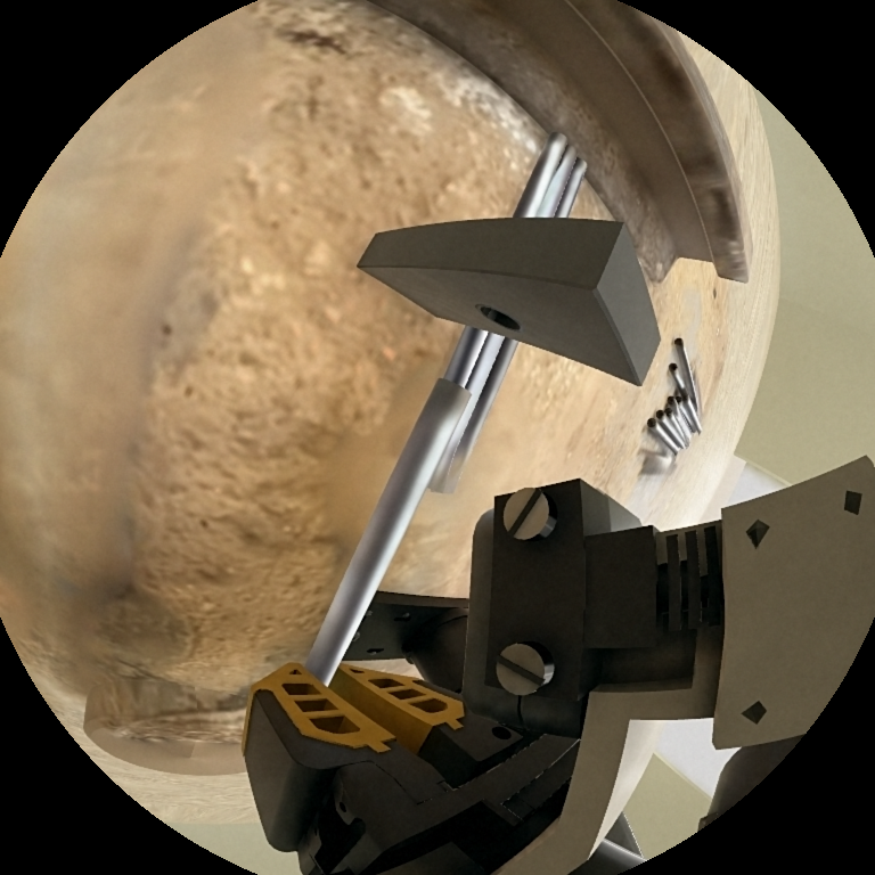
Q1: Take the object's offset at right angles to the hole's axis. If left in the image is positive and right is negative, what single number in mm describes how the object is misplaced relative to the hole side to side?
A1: +2.5 mm

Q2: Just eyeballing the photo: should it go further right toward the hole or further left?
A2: It should go further right.

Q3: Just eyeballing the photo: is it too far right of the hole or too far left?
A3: It's too far left.

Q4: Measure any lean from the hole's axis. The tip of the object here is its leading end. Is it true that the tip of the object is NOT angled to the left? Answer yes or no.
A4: no

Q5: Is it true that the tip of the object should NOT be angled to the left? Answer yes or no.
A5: yes

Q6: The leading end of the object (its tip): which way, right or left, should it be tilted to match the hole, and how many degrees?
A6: Right, 2°

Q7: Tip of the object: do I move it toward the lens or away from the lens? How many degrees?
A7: Toward the lens, 10°

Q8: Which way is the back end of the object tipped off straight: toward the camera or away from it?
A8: The back end is tipped toward the camera.

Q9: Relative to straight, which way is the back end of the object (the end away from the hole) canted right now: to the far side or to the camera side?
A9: Camera side
